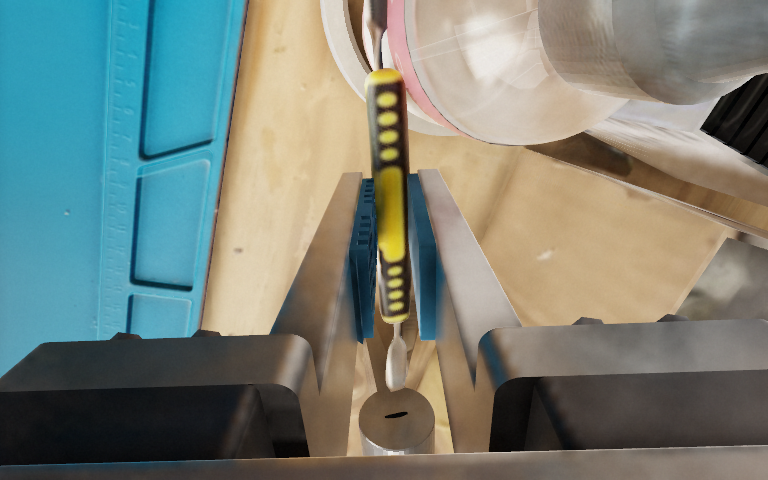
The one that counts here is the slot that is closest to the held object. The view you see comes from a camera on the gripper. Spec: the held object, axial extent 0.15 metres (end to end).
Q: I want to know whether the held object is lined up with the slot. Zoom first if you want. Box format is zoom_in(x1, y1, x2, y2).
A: zoom_in(320, 320, 460, 460)
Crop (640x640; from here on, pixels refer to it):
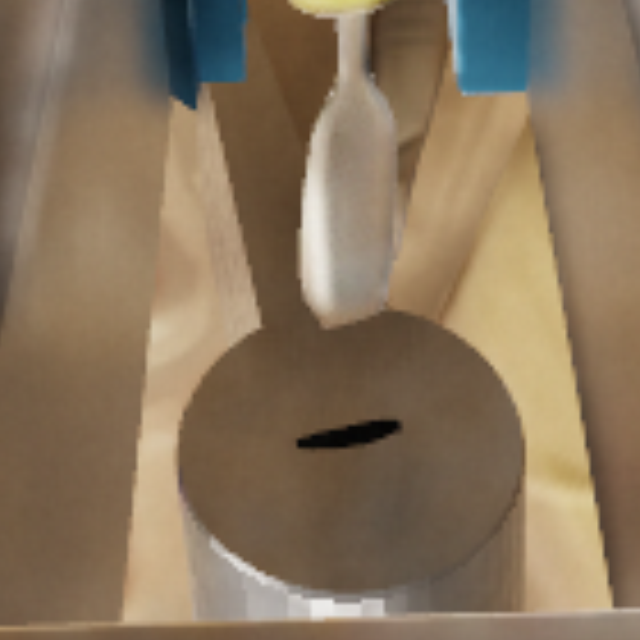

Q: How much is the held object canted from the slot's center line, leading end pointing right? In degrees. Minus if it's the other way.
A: 0

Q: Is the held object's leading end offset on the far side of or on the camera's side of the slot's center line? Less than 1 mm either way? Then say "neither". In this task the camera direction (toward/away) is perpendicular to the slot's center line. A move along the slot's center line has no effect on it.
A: Far side

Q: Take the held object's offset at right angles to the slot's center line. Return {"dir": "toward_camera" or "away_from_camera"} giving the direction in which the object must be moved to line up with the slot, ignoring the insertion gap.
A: {"dir": "toward_camera"}

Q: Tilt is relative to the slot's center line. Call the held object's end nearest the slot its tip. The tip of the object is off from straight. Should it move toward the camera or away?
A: toward

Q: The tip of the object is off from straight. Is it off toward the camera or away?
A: away

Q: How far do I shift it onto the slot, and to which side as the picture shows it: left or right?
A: 0.6 mm to the left
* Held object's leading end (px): (351, 320)
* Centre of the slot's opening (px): (349, 436)
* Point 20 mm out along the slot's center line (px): (340, 258)
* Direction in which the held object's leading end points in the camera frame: [0.04, 0.88, 0.47]

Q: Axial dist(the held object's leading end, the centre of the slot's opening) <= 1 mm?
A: No
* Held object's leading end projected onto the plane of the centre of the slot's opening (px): (354, 387)
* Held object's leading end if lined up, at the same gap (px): (346, 368)
